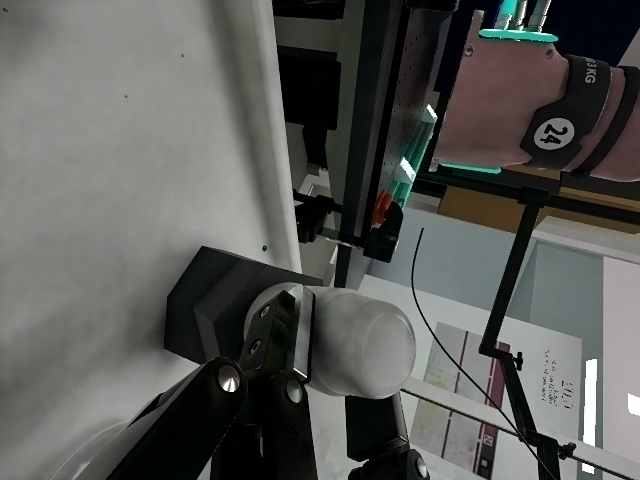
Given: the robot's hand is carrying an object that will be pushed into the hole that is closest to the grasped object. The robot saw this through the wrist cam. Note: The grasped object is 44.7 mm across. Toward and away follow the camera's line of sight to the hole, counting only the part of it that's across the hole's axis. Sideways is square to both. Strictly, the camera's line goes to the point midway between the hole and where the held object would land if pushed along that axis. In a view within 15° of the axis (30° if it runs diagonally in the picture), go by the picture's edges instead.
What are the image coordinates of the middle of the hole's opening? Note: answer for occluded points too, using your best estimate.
(280, 332)
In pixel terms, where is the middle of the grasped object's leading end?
(286, 328)
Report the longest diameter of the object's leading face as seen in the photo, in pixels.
95 px
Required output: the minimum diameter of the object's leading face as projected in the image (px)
80 px
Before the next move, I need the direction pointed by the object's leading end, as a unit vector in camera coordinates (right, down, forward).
[-0.54, 0.12, 0.83]
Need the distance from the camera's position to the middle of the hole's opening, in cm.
17.1 cm
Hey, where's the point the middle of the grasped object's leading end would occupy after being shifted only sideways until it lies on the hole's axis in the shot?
(284, 334)
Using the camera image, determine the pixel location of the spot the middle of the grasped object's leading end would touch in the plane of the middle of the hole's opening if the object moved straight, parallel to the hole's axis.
(282, 326)
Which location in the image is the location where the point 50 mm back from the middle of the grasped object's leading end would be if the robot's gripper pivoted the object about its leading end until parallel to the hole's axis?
(353, 363)
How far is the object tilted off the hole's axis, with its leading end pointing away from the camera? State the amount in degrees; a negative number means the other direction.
6.7
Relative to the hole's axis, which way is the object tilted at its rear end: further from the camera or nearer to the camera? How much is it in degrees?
Nearer, 6.7°
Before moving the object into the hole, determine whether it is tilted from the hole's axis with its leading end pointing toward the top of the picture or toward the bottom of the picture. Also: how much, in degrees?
Down, 6.8°
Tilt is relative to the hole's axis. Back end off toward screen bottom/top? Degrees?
Toward screen top, 6.8°
